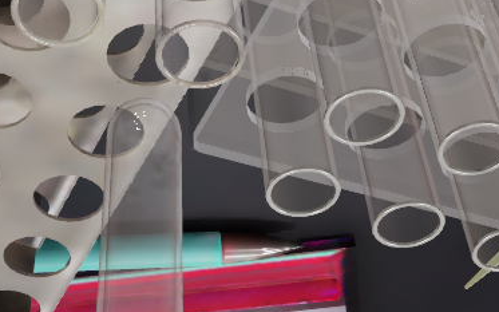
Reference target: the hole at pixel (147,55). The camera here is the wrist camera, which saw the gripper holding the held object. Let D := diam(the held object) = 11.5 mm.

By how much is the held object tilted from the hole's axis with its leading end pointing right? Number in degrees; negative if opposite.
+1
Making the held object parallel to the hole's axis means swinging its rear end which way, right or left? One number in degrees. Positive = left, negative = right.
-1
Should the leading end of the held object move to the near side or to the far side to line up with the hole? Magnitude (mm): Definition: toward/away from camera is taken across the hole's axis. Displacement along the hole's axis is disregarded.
Near side, 9 mm
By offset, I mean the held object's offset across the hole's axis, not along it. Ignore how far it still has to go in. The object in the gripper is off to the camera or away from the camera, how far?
Away from the camera, 9 mm.
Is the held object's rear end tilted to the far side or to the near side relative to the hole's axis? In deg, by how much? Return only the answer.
Far side, 3°
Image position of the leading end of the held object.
(145, 106)
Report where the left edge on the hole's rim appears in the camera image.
(105, 55)
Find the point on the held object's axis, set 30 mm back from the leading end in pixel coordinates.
(140, 267)
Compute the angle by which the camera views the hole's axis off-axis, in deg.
42°
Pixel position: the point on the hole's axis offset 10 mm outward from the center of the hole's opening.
(148, 101)
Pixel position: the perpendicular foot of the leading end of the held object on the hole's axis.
(147, 64)
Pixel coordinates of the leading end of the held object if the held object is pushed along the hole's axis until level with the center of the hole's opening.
(145, 97)
